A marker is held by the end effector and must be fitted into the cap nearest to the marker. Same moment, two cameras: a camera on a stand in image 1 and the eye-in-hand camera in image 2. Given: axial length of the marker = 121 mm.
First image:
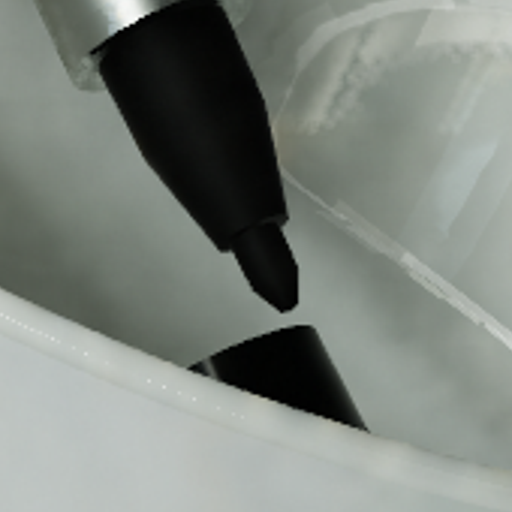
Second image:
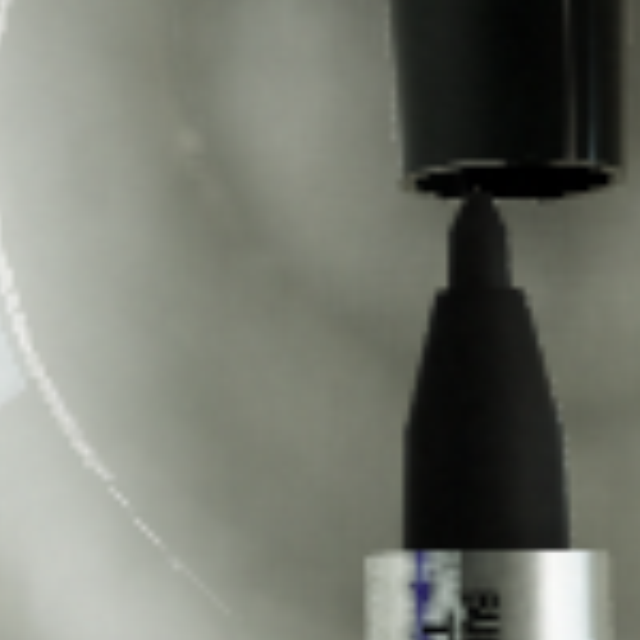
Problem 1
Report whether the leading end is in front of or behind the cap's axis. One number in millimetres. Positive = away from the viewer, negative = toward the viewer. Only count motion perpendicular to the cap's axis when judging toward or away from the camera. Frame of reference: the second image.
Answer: -6.4

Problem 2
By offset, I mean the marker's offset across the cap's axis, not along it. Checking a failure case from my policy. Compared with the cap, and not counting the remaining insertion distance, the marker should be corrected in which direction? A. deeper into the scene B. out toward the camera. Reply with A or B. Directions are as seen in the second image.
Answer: A
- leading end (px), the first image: (290, 311)
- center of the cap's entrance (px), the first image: (225, 371)
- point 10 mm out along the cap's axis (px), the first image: (172, 257)
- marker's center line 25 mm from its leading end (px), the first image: (155, 28)
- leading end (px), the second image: (477, 189)
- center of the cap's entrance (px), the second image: (512, 181)
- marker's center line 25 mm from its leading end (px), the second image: (487, 574)
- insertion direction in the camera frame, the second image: [-0.02, -0.99, 0.15]
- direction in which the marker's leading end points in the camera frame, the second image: [-0.02, -0.99, 0.14]
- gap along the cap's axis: 1.7 mm
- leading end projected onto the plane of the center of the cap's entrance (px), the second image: (476, 164)
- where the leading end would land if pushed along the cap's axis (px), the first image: (300, 330)
